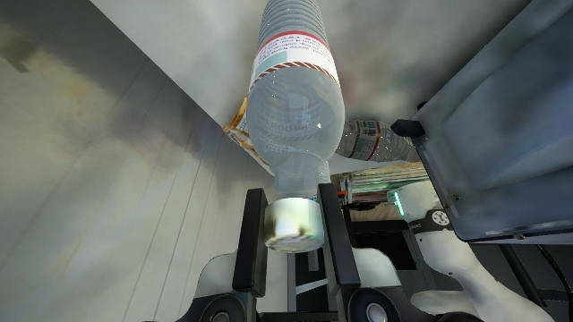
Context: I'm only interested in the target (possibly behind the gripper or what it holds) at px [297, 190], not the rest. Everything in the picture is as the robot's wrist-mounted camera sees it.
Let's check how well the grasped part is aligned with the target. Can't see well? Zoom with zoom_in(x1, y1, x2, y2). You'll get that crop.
zoom_in(240, 160, 340, 260)
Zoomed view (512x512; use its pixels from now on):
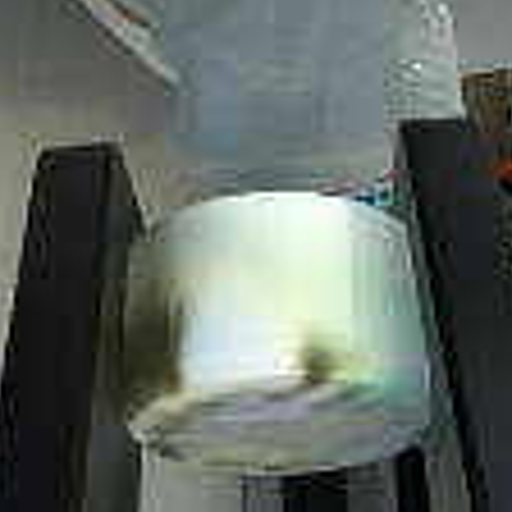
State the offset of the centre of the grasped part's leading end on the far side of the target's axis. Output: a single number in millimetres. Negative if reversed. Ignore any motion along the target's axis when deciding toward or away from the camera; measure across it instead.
-2
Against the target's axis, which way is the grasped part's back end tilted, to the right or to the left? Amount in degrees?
1 degree right
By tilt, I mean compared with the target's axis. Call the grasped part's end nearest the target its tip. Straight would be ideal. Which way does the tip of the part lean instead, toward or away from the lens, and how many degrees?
Away from the lens, 12°
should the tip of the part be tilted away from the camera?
no
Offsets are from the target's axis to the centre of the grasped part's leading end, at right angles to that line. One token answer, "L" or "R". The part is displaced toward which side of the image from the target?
L
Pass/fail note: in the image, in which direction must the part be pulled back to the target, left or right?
Right
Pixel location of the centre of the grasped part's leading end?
[273, 268]
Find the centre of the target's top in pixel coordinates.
[293, 154]
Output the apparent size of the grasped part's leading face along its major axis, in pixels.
295
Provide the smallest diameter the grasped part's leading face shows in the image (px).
137
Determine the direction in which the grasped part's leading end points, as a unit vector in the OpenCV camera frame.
[-0.01, -0.73, 0.68]
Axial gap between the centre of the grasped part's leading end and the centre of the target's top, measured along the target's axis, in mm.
12 mm
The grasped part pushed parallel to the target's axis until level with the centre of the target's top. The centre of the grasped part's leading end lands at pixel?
[271, 149]
